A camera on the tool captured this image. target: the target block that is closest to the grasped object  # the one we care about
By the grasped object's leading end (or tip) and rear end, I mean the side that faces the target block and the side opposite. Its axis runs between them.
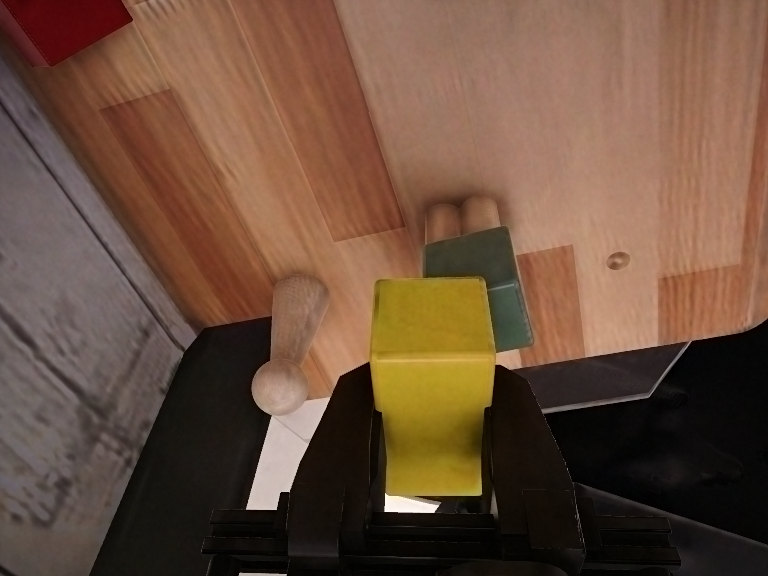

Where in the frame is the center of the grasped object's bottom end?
(430, 354)

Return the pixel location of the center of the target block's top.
(480, 325)

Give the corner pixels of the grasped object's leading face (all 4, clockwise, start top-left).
(374, 276), (484, 273), (475, 416), (387, 417)

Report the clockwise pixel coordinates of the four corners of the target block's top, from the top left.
(420, 301), (520, 280), (536, 348), (445, 365)

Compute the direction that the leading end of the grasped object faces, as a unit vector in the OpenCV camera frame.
[0.03, -0.66, 0.75]

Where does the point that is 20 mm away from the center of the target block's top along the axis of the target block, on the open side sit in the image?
(485, 375)

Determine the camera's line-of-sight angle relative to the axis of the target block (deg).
44°

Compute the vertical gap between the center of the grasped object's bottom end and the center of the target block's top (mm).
10.7 mm

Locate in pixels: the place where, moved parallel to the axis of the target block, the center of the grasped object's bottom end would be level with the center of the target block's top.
(429, 328)

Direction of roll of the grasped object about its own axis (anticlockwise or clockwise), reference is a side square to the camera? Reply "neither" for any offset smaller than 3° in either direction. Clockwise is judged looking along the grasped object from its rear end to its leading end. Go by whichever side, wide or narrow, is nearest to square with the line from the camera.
neither

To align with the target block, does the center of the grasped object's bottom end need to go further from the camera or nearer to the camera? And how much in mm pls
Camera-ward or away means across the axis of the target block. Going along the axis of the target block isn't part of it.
Nearer, 0.1 mm

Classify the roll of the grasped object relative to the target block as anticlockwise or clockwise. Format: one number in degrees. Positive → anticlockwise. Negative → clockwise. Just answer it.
-15

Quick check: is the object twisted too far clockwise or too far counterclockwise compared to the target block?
clockwise

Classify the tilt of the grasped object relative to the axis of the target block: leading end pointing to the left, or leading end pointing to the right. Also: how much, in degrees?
Left, 1°

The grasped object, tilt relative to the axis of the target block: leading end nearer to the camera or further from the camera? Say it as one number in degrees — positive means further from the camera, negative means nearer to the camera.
-1

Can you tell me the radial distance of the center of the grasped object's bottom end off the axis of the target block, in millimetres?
15.2 mm
